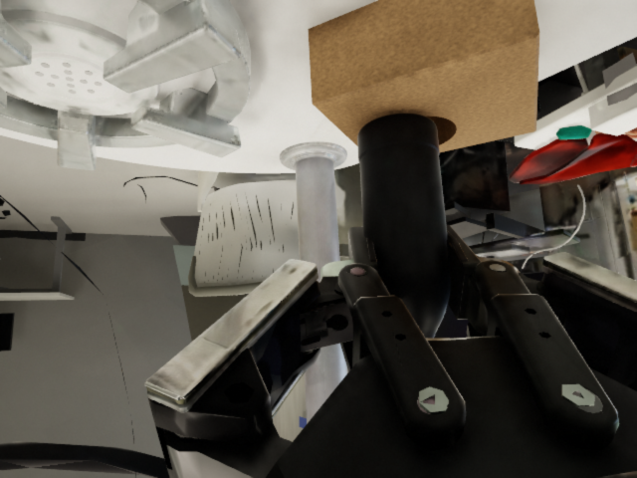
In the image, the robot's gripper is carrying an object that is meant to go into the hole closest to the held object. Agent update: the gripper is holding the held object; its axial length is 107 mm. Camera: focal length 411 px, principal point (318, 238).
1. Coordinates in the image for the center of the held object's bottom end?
(396, 130)
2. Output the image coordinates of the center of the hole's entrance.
(414, 136)
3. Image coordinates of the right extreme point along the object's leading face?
(437, 124)
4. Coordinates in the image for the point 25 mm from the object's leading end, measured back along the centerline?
(400, 189)
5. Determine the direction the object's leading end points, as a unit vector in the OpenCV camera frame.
[-0.03, -0.98, 0.19]
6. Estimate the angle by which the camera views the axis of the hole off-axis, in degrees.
66
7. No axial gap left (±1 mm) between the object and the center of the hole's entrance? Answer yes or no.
yes
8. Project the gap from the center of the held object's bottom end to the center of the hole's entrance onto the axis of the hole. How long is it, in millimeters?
0.7 mm
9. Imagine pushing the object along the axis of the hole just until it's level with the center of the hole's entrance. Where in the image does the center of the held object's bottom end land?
(396, 128)
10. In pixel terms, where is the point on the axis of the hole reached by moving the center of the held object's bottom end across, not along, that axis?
(414, 137)
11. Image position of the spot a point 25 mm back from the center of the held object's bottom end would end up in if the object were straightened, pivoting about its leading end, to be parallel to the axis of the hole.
(401, 189)
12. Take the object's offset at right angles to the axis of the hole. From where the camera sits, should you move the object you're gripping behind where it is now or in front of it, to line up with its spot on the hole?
Behind
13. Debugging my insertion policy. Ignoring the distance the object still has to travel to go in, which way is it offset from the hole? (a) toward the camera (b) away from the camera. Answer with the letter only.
a
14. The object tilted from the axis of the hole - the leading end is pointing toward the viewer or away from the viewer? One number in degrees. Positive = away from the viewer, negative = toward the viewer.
0
